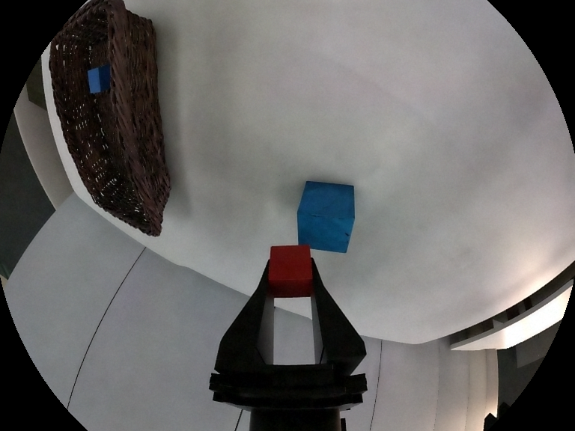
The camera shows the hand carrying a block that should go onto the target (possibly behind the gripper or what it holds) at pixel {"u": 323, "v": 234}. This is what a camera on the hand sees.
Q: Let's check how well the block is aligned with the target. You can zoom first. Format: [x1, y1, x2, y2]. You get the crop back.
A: [170, 140, 390, 360]
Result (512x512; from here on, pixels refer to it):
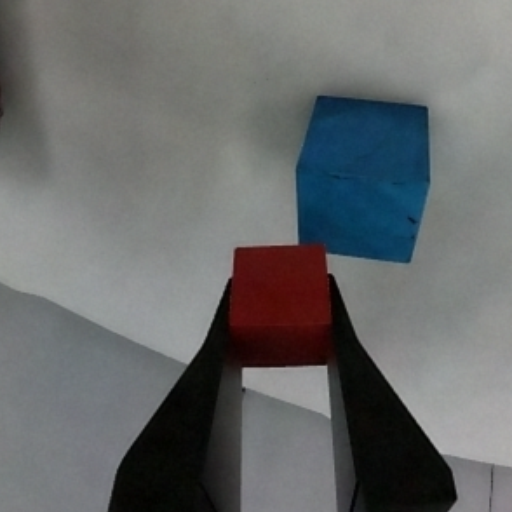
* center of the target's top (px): (358, 221)
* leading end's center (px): (281, 271)
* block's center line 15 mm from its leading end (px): (282, 310)
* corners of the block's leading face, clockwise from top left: (233, 245), (325, 242), (323, 293), (243, 296)
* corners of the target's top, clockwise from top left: (294, 167), (431, 183), (410, 265), (297, 250)
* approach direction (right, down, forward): [0.23, -0.68, 0.70]
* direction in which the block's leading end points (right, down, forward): [0.00, -0.68, 0.73]
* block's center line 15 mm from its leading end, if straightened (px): (271, 309)
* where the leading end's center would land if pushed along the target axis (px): (302, 196)

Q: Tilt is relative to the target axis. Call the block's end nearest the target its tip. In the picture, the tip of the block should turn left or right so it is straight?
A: right

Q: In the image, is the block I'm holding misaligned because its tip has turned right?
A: No

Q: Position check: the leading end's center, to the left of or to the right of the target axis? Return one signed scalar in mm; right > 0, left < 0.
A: -23

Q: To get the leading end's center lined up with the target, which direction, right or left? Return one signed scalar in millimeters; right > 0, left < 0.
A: 23

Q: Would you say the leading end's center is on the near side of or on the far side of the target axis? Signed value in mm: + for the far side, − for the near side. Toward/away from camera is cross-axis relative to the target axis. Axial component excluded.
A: -7

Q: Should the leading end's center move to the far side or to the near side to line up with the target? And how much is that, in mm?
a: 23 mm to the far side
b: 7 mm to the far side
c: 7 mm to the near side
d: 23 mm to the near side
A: b
